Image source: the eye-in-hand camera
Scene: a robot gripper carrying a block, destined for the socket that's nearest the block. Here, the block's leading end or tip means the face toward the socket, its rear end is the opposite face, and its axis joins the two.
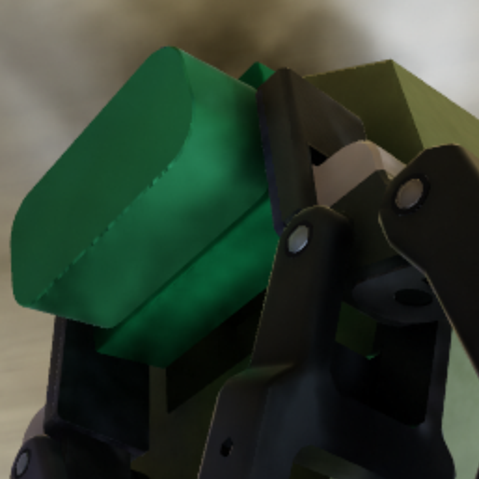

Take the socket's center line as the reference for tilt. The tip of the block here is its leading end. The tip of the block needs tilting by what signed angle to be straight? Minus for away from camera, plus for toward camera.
+8°
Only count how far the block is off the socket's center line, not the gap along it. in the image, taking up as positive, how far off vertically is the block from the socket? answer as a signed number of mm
+7 mm
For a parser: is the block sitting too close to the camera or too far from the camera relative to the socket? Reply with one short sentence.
It is too far from the camera.
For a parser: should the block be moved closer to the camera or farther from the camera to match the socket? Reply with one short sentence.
It should be moved closer to the camera.
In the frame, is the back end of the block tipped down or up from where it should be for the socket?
down
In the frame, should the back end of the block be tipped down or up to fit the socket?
up
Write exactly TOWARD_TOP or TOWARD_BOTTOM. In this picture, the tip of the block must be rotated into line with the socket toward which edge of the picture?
TOWARD_BOTTOM
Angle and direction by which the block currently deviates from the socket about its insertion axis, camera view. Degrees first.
2° counterclockwise
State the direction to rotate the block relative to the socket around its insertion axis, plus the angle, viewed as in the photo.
clockwise, 2°
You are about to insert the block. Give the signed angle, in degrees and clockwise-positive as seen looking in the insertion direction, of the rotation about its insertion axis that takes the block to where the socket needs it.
+2°
